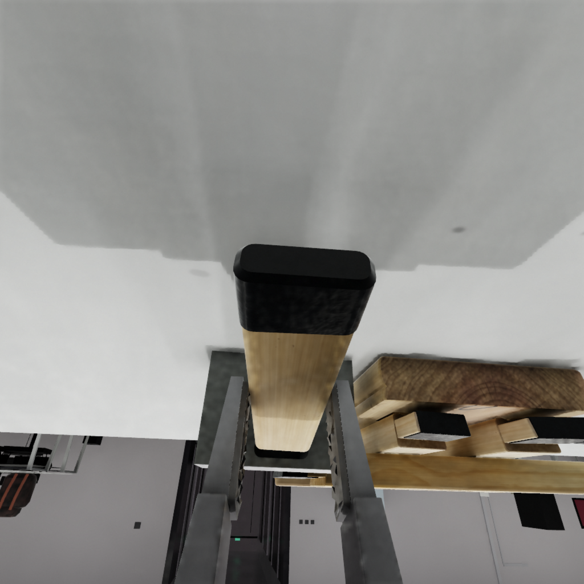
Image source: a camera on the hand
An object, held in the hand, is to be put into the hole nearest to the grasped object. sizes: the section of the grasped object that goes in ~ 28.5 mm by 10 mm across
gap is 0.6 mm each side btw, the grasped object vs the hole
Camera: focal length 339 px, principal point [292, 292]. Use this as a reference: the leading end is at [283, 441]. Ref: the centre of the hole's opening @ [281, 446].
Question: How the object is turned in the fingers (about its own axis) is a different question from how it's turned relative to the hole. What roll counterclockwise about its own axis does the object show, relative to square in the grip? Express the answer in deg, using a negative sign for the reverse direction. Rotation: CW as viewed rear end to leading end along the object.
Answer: -2
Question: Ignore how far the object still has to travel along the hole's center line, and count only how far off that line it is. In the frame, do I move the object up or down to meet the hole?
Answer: down
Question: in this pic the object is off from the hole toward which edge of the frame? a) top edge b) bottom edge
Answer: a
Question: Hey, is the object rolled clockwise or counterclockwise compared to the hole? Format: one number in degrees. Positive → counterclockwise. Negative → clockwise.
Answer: -1
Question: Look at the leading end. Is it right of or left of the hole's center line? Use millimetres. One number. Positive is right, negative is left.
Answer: -0.3
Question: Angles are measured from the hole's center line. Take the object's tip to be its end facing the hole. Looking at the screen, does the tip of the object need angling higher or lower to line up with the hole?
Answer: Higher
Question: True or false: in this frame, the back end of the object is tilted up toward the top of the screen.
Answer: True
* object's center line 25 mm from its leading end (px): [284, 426]
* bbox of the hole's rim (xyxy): [254, 434, 308, 459]
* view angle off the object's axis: 14°
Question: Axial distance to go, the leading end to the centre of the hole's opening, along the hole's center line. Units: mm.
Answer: Unclear from nearly end-on: probably 2 to 24 mm. A side view would help.
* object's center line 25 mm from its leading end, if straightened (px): [288, 434]
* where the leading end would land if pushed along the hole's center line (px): [281, 443]
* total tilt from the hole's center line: 9°
